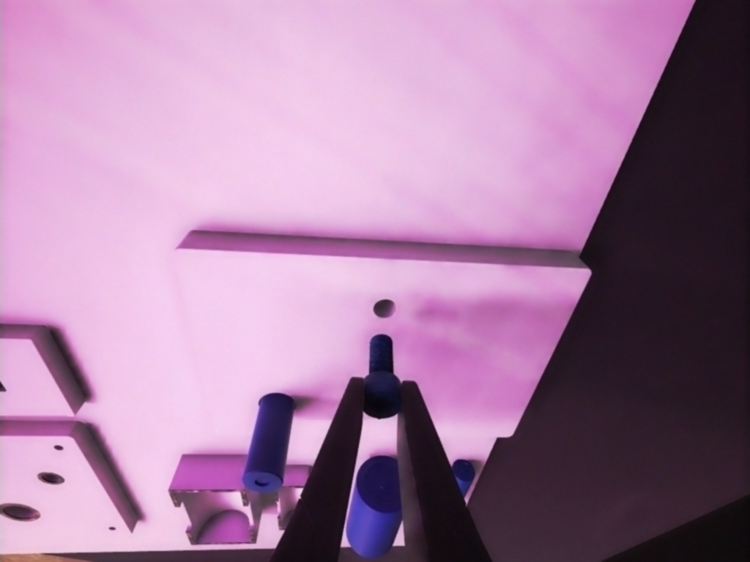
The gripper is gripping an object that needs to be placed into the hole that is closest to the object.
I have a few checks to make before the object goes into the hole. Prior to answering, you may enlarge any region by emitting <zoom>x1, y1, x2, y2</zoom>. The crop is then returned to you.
<zoom>290, 260, 450, 420</zoom>
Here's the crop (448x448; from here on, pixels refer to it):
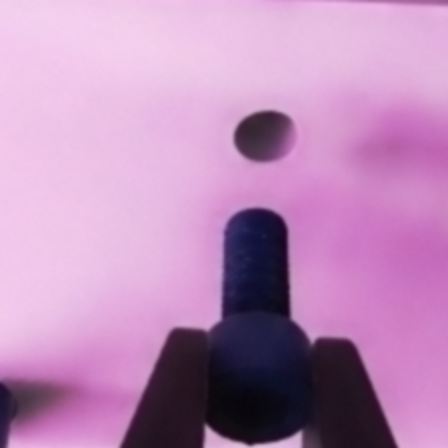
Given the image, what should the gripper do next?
Tilt the object's tail end 3° right and 2° away from the camera, pivoting on its leading end. Move the object 2.7 mm right and 2.1 mm towards the camera. Then push it straight in.
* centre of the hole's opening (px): (266, 137)
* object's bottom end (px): (255, 228)
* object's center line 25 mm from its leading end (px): (256, 386)
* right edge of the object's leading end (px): (287, 226)
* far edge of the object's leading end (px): (258, 252)
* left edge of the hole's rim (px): (234, 140)
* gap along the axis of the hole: 15.5 mm
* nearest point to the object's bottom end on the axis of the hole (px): (275, 214)
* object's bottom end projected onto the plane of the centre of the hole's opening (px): (248, 150)
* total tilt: 4°
